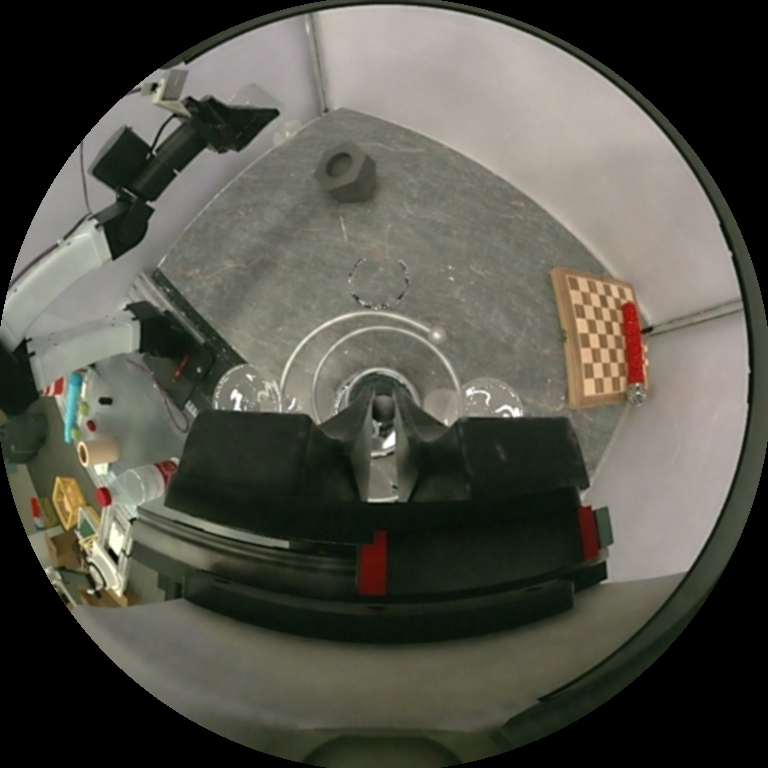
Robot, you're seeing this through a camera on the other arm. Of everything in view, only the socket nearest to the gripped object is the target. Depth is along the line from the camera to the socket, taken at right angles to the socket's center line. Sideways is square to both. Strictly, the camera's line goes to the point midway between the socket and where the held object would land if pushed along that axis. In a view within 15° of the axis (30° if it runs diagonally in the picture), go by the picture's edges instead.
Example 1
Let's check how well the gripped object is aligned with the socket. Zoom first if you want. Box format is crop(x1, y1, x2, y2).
crop(240, 60, 390, 210)
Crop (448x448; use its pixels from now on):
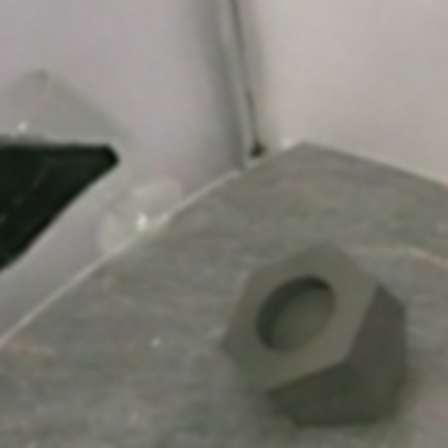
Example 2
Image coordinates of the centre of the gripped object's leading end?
(141, 217)
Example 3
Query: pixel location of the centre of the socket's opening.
(294, 312)
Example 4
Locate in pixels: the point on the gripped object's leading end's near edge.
(163, 231)
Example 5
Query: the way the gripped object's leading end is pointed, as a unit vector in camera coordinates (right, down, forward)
[0.34, -0.19, 0.92]
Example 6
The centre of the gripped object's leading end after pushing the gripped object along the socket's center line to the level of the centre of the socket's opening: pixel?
(263, 297)
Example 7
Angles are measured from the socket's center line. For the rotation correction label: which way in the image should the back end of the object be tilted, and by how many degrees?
Left, 5°
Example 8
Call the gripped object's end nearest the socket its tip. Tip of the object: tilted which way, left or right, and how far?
5° to the left
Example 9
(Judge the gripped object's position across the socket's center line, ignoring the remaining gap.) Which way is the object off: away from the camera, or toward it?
away
